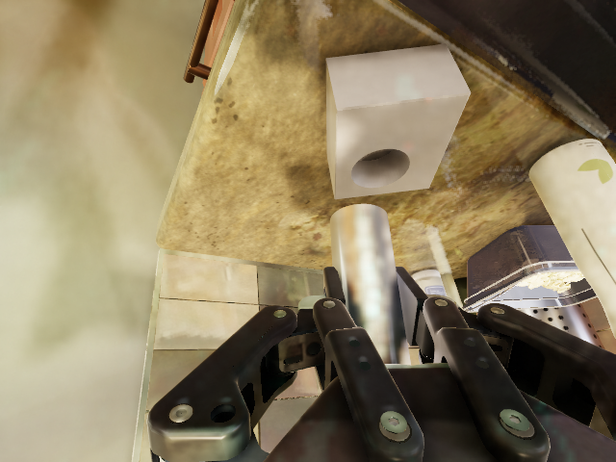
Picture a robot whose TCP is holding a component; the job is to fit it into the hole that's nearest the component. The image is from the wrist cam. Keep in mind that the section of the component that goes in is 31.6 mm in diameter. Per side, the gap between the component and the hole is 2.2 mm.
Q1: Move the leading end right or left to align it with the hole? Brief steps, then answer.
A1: Leading end at [358, 218], hole at [380, 169]
Gap along the axis ≈ 34.7 mm
Pushed straight in, it lands at [348, 169]
Its miss has a component of 31.1 px left
Scale that way ≈ 1.69 px/mm
Offset = 31.1 / 1.69 = 18.4 mm
=> Right

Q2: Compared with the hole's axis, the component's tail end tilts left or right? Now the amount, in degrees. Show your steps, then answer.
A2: Leading end at [358, 218]
50 mm back along its center line: [367, 309]
If it were straight, that would be at [377, 308]
The difference has a component of 9.2 px left
At about 2.12 px/mm, that's 9.2 / 2.12 = 4.3 mm
Its tail end leans asin(4.3 / 50) = 5° that way, so its leading end points right
=> 5° left

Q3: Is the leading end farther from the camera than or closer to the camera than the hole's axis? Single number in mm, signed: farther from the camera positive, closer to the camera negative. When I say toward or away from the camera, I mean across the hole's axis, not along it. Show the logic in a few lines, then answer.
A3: Leading end at [358, 218], hole at [380, 169]
Gap along the axis ≈ 34.7 mm
Pushed straight in, it lands at [348, 169]
Its miss has a component of 8.8 px closer to the camera
Scale that way ≈ 1.02 px/mm
Offset = 8.8 / 1.02 = 8.6 mm
=> -8.6

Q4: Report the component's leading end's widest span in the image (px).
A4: 58

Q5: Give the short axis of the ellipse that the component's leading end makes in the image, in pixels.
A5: 29

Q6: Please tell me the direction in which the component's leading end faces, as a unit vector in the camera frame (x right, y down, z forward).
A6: [-0.02, -0.88, 0.48]

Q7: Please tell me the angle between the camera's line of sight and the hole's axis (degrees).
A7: 53

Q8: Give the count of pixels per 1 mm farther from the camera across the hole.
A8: 1.0

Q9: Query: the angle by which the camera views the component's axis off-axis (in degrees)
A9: 60

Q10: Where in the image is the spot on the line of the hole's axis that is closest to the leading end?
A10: [393, 218]
